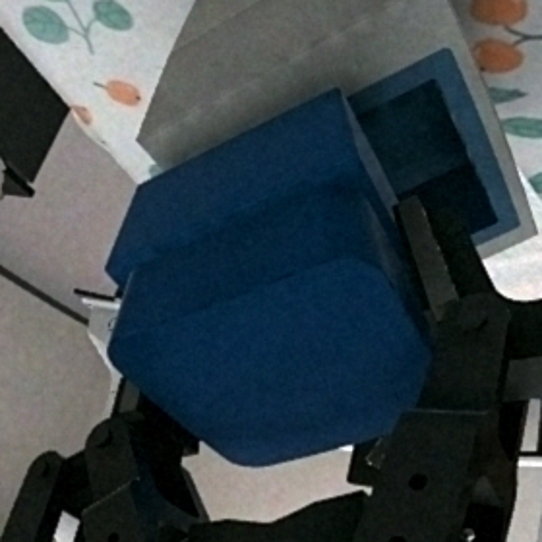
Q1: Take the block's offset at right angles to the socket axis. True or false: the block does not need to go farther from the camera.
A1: False
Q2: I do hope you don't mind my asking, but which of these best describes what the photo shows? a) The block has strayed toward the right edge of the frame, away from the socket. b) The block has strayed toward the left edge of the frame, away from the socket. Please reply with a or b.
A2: b
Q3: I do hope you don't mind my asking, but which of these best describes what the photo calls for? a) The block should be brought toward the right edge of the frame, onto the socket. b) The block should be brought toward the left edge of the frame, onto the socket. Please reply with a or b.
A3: a
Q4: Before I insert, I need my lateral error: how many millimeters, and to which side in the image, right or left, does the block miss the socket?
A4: 28.4 mm, left
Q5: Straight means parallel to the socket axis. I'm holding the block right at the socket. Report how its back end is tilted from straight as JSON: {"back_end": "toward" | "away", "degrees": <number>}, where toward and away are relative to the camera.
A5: {"back_end": "toward", "degrees": 7}
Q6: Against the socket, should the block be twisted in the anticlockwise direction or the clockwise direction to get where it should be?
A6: anticlockwise
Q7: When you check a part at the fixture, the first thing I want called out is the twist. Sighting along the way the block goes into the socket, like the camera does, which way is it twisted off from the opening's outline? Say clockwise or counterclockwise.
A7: clockwise
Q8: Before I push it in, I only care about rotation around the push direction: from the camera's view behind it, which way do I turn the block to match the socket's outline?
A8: Counterclockwise
